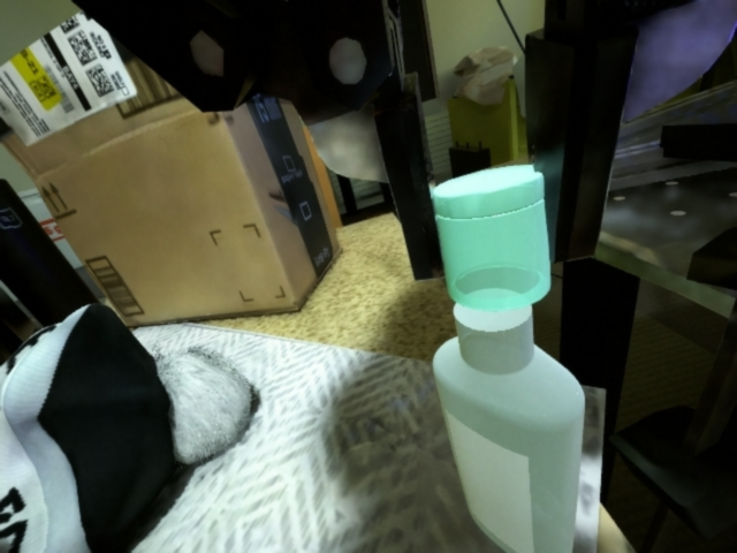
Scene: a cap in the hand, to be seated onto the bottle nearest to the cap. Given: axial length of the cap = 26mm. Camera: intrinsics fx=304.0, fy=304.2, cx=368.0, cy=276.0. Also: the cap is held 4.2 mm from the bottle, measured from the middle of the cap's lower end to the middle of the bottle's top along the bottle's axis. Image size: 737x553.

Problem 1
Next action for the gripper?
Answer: Tilt the cap's top 3° nearer to the camera, pivoting on its bottom. Move the cap 1.6 mm to the left and 2.9 mm nearer to the camera. Then guide it straight on.
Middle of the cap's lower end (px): (496, 286)
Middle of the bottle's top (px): (490, 307)
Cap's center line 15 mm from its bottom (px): (490, 227)
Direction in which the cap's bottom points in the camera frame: [0.25, 0.89, 0.39]
